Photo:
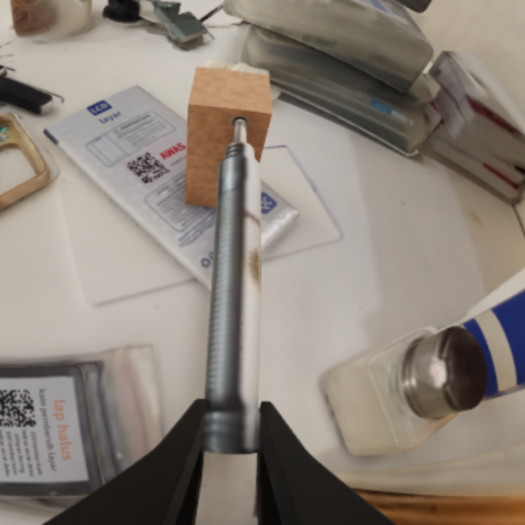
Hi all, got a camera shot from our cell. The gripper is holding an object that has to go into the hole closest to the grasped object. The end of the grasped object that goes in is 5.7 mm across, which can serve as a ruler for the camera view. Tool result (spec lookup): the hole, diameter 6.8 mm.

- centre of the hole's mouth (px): (239, 122)
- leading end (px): (240, 123)
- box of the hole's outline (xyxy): [232, 116, 247, 128]
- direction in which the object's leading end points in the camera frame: [0.06, -0.91, 0.40]
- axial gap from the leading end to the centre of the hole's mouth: 4.6 mm
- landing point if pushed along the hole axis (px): (240, 117)

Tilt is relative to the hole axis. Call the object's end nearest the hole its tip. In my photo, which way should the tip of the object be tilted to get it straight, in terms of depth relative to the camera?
Away from the camera

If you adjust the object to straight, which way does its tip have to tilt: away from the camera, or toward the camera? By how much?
Away from the camera, 6.2 degrees

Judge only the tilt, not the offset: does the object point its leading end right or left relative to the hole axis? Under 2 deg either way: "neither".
neither

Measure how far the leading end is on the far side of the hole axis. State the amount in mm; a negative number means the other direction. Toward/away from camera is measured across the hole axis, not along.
-3.3

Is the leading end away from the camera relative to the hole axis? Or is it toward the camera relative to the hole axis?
toward
